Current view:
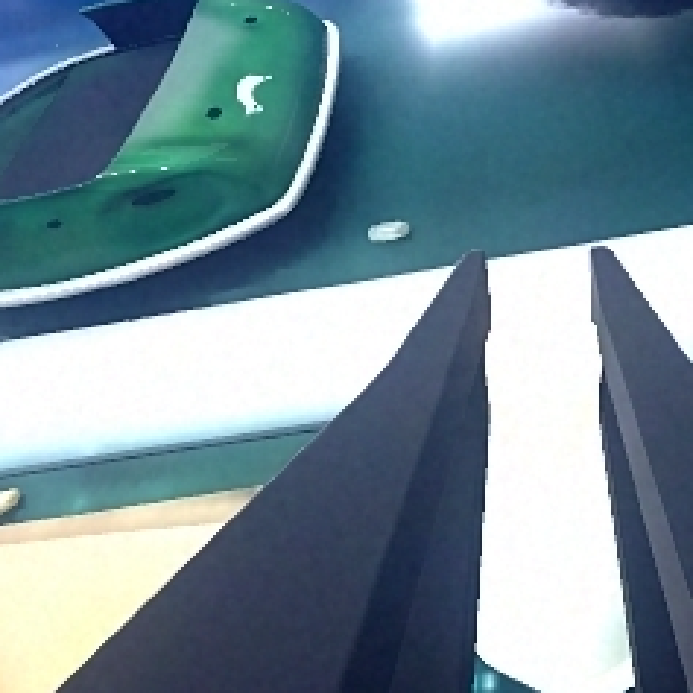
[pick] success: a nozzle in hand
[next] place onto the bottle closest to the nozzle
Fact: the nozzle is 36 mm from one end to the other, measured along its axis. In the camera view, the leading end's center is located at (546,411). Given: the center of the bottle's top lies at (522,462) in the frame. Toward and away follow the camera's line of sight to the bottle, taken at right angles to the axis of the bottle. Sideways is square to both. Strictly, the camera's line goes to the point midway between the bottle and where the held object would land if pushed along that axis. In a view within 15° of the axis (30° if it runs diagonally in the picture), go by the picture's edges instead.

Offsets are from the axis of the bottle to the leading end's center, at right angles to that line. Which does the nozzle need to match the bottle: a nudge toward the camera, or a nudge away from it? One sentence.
It needs a nudge toward the camera.
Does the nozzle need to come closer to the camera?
Yes.
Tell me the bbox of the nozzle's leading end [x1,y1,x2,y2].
[491, 358, 601, 473]
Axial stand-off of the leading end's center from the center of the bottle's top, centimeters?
0.42 cm
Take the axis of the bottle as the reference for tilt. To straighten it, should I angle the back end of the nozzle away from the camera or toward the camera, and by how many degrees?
Toward the camera, 2 degrees
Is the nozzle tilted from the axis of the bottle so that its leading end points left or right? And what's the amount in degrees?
9 degrees left
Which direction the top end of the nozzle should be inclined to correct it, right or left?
It should be inclined to the left.
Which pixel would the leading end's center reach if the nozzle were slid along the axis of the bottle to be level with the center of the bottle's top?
(550,421)
